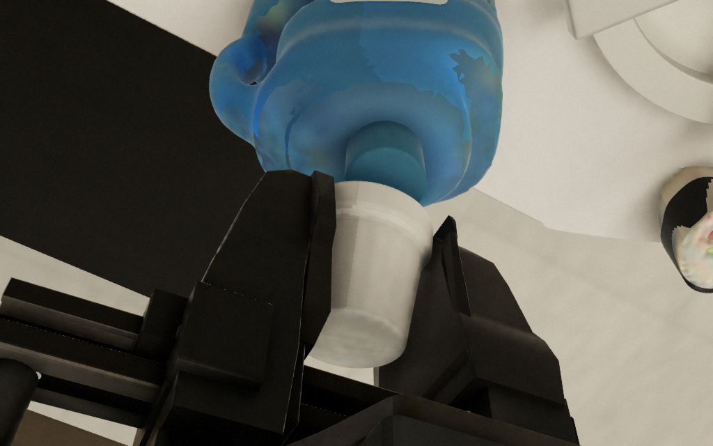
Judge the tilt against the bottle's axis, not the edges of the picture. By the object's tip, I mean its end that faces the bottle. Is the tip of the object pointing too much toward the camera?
Yes

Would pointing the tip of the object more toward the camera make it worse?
Yes

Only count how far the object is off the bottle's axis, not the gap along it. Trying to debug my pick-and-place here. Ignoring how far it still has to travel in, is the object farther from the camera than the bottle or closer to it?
Farther

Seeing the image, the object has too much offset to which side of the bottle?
The left

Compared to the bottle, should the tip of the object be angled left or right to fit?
Left.

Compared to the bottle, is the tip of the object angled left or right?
Right.

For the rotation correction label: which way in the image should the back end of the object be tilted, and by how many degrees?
Right, 7°
